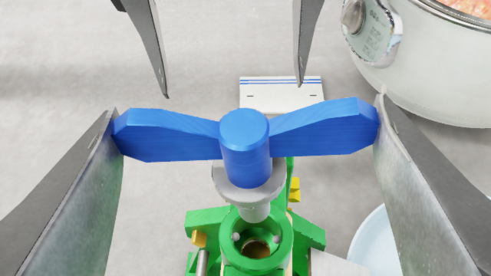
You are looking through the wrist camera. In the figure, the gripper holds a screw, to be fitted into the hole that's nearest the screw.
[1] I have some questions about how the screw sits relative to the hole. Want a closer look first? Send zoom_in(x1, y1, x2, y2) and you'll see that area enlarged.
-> zoom_in(200, 80, 390, 270)
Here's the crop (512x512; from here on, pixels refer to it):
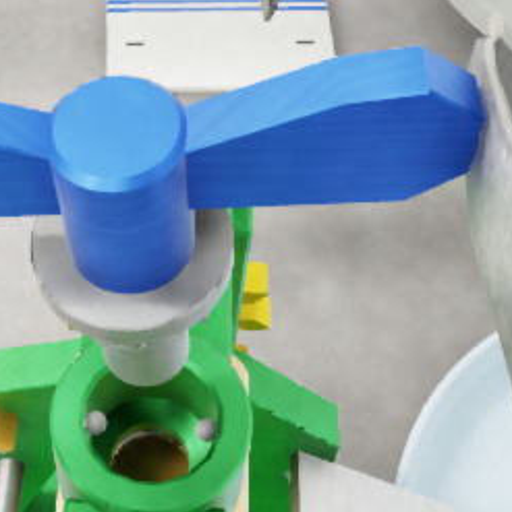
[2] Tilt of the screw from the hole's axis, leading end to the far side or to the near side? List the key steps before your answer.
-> If it were straight, the screw would be seen about 27° from end-on
It's seen about 26° from end-on
Its rear end leans 27 - 26 = 1° to the near side, so its leading end points to the far side
Answer: far side
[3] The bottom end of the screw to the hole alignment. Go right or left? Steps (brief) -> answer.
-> Leading end at (146, 350), hole at (150, 415)
Gap along the axis ≈ 14.3 mm
Pushed straight in, it lands at (145, 394)
Its miss has a component of 5.6 px left
Scale that way ≈ 6.74 px/mm
Offset = 5.6 / 6.74 = 0.8 mm
Answer: right
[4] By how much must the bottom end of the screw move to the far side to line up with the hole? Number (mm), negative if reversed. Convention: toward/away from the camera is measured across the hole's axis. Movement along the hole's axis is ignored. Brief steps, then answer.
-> Leading end at (146, 350), hole at (150, 415)
Gap along the axis ≈ 14.3 mm
Pushed straight in, it lands at (145, 394)
Its miss has a component of 20.3 px to the far side
Scale that way ≈ 6.25 px/mm
Offset = 20.3 / 6.25 = 3.2 mm
Answer: -3.2
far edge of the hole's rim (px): (152, 353)
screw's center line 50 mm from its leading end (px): (117, 139)
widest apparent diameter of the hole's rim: 136 px
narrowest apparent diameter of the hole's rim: 126 px
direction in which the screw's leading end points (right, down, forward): [0.08, 0.58, 0.81]
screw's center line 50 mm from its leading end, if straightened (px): (151, 128)
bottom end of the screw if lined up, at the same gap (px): (152, 372)
